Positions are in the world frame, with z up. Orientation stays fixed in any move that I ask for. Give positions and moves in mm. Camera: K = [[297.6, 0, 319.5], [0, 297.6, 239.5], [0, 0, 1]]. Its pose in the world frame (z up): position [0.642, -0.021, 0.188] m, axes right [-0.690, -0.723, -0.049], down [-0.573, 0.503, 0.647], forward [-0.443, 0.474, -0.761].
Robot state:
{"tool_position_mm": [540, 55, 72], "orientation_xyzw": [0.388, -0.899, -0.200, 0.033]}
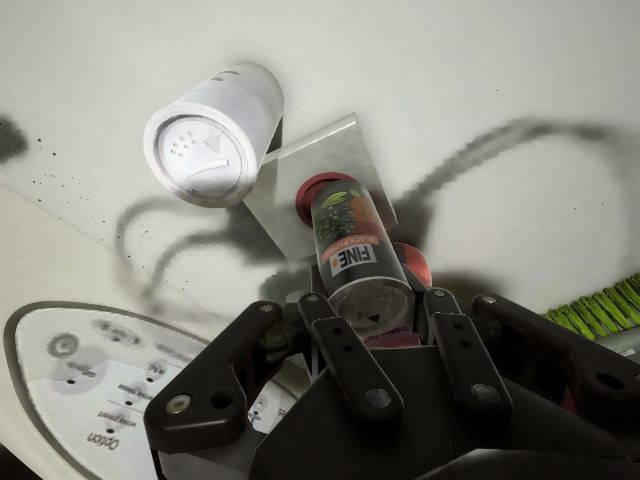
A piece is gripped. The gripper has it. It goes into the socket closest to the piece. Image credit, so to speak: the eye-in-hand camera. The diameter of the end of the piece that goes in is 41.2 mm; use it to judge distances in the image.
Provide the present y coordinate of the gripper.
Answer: 55
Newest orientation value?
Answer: [0.388, -0.899, -0.200, 0.033]
